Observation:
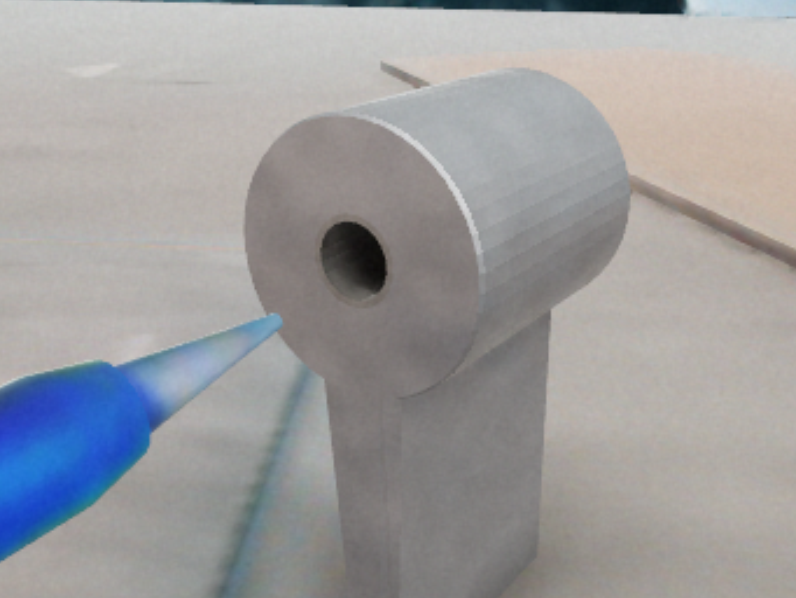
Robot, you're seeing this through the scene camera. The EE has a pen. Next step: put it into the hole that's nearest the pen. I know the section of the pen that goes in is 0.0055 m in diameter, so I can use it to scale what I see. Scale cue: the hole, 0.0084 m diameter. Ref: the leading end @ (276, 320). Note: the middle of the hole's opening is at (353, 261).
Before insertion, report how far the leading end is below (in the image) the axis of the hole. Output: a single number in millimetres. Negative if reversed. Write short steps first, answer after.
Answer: Leading end at (276, 320), hole at (353, 261)
Gap along the axis ≈ 12.3 mm
Pushed straight in, it lands at (355, 282)
Its miss has a component of 20.5 px down in the image
Scale that way ≈ 9.75 px/mm
Offset = 20.5 / 9.75 = 2.1 mm
Answer: 2.1

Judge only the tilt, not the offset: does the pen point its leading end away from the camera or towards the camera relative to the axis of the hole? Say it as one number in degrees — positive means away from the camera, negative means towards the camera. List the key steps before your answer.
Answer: If it were straight, the pen would be seen about 46° from end-on
It's seen about 53° from end-on
Its back end leans 53 - 46 = 7° away from the camera, so its leading end points towards the camera
Answer: -7

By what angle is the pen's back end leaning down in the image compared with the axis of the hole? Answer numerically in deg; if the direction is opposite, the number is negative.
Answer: 3

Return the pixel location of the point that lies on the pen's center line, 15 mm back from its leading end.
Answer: (149, 390)

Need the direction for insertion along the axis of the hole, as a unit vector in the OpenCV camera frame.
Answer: [0.56, -0.27, 0.78]

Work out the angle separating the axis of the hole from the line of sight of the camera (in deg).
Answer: 41

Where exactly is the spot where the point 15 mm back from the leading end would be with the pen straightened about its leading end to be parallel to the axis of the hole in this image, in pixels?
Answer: (156, 378)

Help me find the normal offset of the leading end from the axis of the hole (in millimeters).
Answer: 2.3
